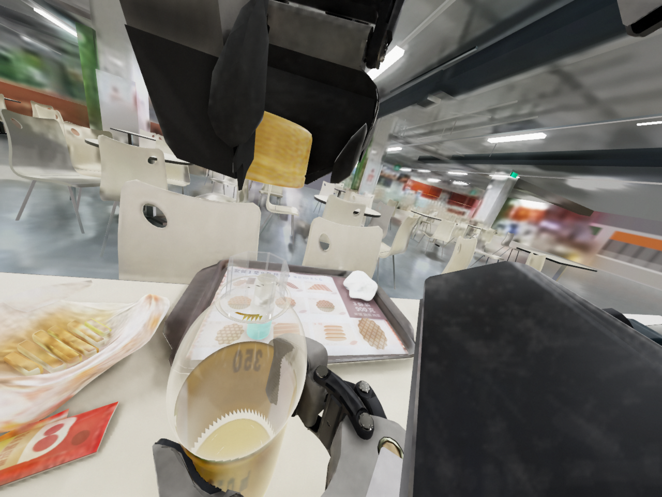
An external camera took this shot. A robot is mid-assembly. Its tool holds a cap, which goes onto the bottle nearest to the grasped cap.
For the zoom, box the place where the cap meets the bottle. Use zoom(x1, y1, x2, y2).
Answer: zoom(150, 60, 400, 310)
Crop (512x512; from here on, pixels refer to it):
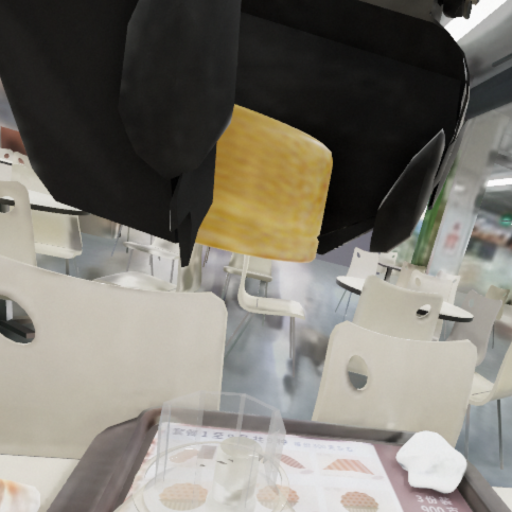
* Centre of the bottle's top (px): (226, 416)
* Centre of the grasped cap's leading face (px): (228, 238)
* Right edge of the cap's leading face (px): (313, 259)
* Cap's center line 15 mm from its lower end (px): (241, 137)
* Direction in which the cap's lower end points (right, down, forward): [-0.26, 0.89, 0.37]
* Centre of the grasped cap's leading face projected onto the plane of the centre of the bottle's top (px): (206, 409)

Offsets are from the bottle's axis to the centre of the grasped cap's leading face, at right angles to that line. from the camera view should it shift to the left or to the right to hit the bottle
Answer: to the right

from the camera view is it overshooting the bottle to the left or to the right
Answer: to the left

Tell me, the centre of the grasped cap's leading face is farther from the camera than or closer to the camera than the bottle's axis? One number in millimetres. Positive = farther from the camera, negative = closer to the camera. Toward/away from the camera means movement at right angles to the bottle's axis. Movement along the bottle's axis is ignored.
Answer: 2.3

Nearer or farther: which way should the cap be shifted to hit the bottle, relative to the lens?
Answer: Nearer
